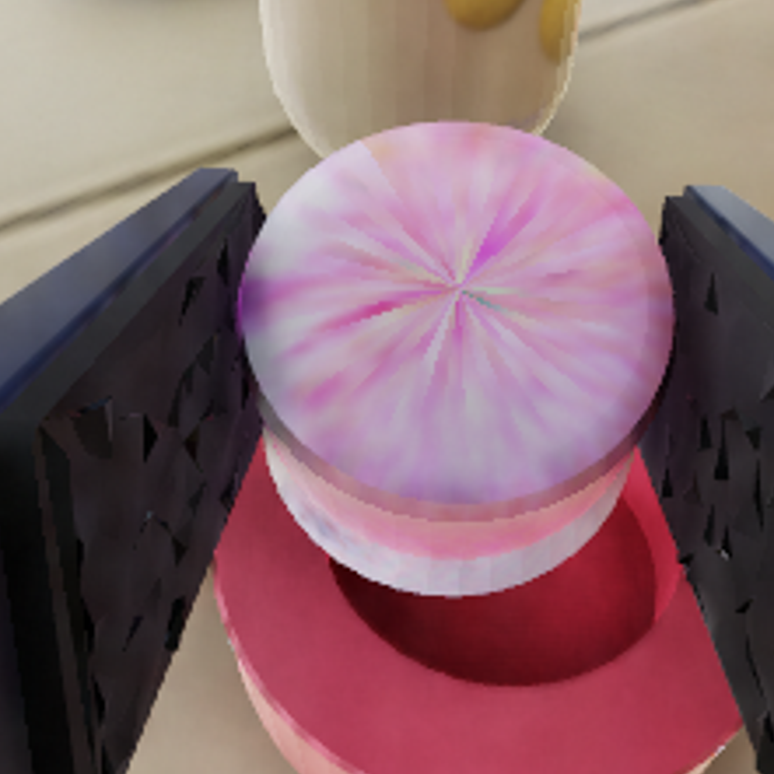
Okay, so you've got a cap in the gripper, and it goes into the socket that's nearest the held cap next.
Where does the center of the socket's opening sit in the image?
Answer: (502, 505)
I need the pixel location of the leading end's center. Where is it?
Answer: (449, 406)
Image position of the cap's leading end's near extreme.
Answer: (423, 594)
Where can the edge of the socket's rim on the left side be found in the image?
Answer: (323, 483)
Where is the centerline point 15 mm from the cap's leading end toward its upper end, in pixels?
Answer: (455, 344)
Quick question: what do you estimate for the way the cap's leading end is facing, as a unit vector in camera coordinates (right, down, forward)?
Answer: [-0.01, 0.42, 0.91]
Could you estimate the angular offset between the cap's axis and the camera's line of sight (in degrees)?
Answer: 22°
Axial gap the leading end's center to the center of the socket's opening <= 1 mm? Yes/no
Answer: no
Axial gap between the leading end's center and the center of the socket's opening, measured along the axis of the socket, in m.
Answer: 0.0154 m
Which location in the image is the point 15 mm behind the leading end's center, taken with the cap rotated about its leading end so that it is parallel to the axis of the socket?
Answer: (456, 309)
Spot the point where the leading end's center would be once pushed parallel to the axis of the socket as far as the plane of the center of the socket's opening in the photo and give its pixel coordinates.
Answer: (444, 484)
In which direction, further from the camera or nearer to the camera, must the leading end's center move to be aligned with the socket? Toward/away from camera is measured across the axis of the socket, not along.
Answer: nearer
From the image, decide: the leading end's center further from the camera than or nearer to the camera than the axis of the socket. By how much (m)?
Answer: further, 0.0019 m
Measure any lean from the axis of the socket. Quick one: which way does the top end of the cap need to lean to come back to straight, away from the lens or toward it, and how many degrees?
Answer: Away from the lens, 14°
